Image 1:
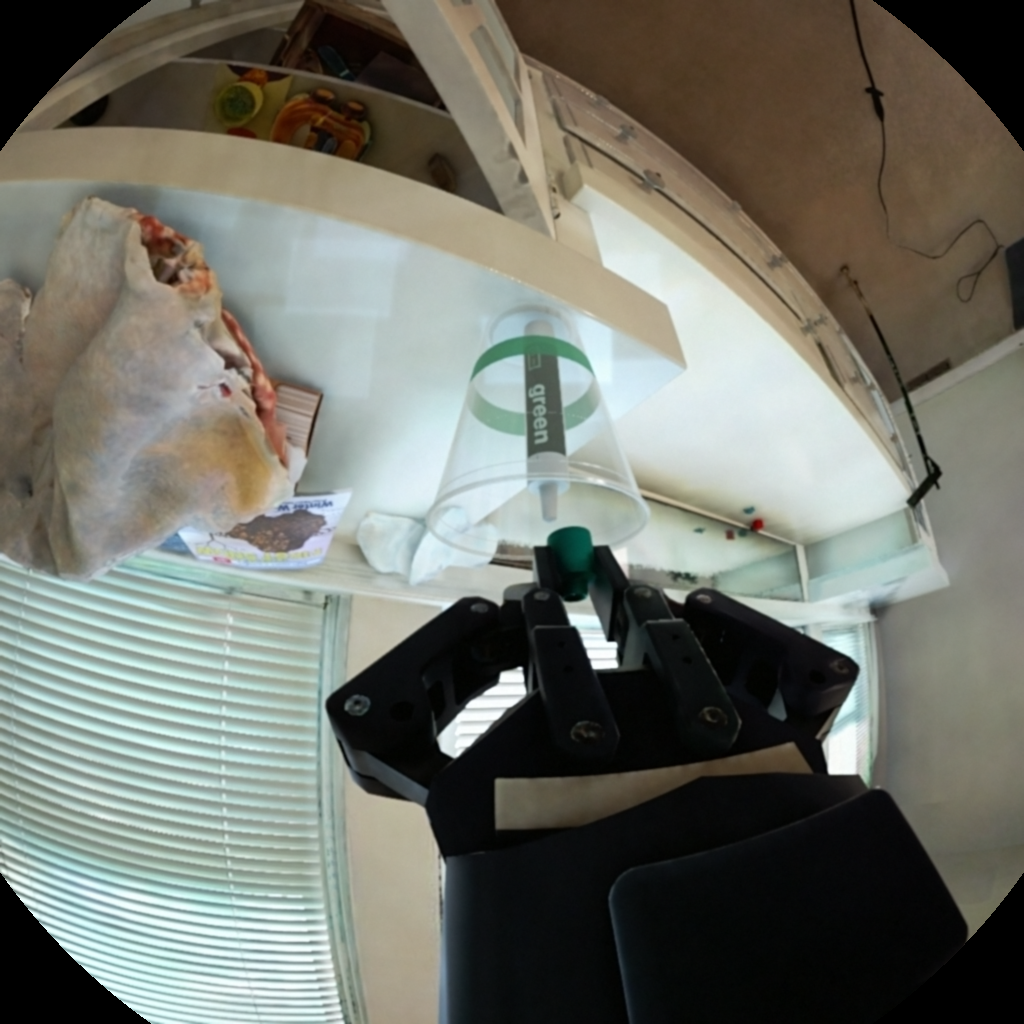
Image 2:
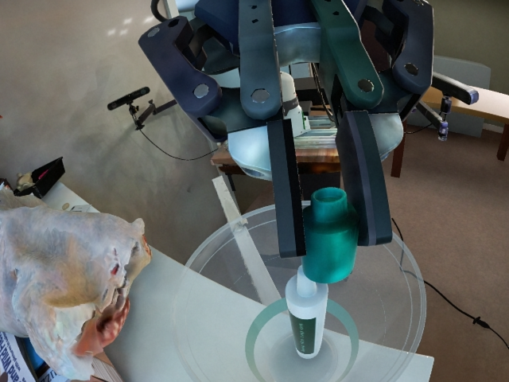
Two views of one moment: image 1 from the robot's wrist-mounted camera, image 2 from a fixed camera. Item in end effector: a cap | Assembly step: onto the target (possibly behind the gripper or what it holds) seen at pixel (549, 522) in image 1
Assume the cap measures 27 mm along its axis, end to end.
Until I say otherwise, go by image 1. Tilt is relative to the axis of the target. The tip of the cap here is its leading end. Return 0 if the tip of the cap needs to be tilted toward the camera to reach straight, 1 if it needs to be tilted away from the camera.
0
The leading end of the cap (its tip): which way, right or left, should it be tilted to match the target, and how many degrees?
Right, 2°
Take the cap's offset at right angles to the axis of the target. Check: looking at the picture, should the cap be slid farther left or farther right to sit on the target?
Farther left
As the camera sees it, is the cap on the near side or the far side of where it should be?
the far side
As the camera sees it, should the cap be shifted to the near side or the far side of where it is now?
the near side
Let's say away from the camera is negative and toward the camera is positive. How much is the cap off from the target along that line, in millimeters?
-4 mm
